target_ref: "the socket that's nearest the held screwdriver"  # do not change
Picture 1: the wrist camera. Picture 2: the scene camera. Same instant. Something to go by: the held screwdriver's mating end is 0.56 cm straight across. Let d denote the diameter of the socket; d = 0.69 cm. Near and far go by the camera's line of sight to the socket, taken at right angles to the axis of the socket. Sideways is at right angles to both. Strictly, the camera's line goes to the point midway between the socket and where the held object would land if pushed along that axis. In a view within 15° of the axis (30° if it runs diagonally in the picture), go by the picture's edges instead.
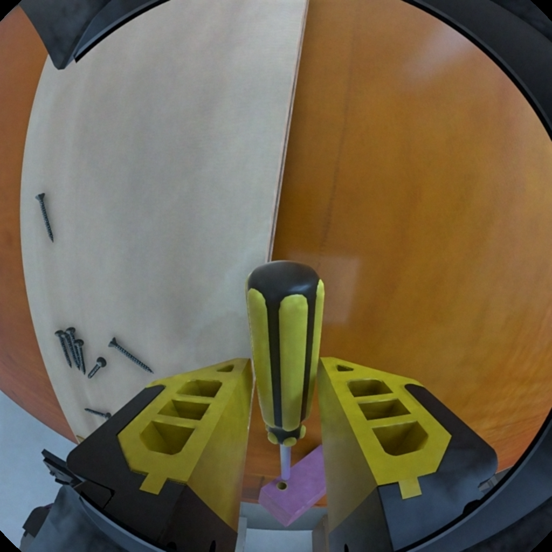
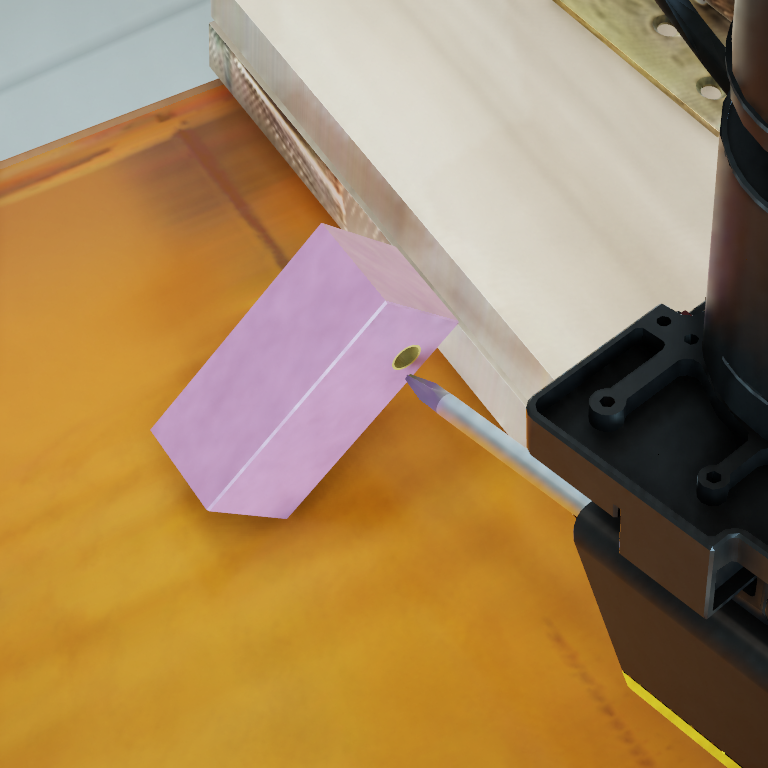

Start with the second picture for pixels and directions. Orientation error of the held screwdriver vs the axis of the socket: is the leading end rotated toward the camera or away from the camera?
Away
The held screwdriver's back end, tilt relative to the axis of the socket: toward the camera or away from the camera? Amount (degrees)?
Toward, 7 degrees
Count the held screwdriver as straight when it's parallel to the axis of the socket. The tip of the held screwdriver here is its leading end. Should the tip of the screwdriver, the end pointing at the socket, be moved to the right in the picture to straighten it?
Yes
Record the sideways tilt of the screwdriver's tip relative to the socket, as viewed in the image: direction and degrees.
Left, 12°
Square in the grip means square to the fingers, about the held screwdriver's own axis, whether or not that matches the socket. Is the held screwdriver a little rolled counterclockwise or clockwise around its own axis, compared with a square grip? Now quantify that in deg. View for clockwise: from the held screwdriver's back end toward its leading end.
Clockwise, 31 degrees
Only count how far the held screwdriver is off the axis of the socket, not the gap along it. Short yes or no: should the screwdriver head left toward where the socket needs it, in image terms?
No
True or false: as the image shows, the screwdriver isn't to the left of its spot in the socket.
False
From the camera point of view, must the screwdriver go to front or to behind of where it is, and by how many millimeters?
To front, 0.9 mm
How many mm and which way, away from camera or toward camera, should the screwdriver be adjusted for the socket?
0.9 mm toward the camera.
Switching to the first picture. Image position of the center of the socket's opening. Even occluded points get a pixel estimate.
x=282, y=485
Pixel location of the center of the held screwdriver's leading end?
x=285, y=481
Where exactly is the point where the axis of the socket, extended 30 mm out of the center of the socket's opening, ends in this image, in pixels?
x=288, y=466
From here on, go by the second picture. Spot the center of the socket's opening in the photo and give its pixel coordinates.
x=406, y=357
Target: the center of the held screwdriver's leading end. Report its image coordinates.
x=407, y=376
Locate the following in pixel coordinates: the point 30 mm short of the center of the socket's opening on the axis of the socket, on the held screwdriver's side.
x=479, y=447
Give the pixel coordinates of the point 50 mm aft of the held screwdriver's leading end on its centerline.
x=559, y=488
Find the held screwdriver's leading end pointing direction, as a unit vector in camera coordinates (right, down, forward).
[-0.66, -0.50, 0.56]
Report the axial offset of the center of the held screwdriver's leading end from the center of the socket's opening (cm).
0.36 cm
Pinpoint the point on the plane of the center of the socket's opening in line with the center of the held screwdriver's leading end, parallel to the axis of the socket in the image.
x=398, y=365
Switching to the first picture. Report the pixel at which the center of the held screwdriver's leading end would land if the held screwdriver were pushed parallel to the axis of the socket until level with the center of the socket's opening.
x=284, y=484
